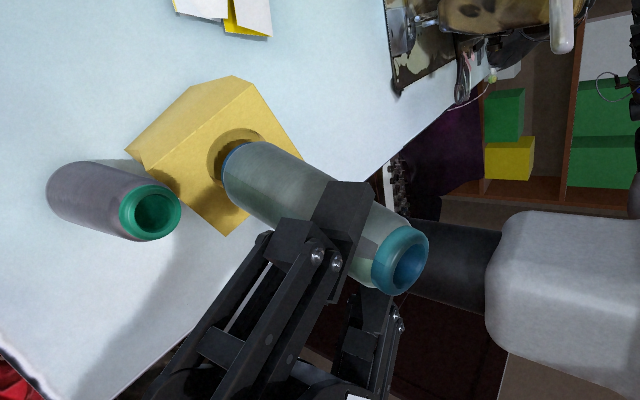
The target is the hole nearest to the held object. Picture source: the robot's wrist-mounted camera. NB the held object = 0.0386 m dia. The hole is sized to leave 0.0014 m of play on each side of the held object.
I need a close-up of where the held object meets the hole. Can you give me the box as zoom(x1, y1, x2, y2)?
zoom(110, 0, 490, 380)
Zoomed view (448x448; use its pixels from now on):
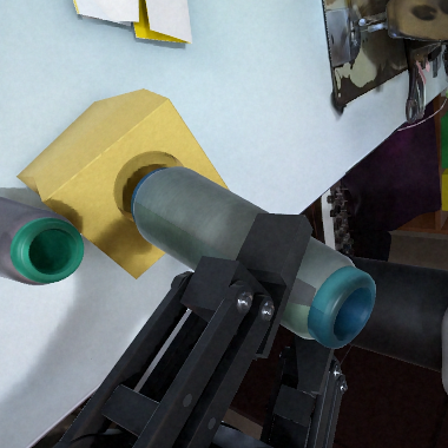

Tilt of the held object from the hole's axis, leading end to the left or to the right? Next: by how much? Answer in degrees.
left, 6.1°

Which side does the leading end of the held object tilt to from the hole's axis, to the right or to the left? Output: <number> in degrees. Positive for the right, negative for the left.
-6.1

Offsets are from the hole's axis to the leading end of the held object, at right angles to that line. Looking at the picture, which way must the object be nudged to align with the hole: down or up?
Down

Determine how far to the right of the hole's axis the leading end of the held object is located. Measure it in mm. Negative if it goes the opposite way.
-3

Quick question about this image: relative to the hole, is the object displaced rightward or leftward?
It's displaced leftward.

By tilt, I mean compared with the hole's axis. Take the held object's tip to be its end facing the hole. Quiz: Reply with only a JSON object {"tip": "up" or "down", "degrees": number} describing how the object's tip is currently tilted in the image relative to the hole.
{"tip": "down", "degrees": 3.7}

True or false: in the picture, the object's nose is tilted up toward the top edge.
False

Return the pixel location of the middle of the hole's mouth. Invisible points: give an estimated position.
[153, 189]

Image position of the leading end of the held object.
[165, 203]

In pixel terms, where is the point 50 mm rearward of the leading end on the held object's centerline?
[227, 239]

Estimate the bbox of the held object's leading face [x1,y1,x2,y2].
[130, 167, 196, 236]

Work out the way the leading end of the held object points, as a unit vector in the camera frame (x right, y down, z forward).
[-0.62, -0.34, 0.70]

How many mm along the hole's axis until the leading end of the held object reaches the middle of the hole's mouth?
25 mm

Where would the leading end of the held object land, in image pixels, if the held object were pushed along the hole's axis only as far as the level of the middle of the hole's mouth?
[148, 185]

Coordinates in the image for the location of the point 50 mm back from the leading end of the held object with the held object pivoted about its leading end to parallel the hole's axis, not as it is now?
[215, 251]
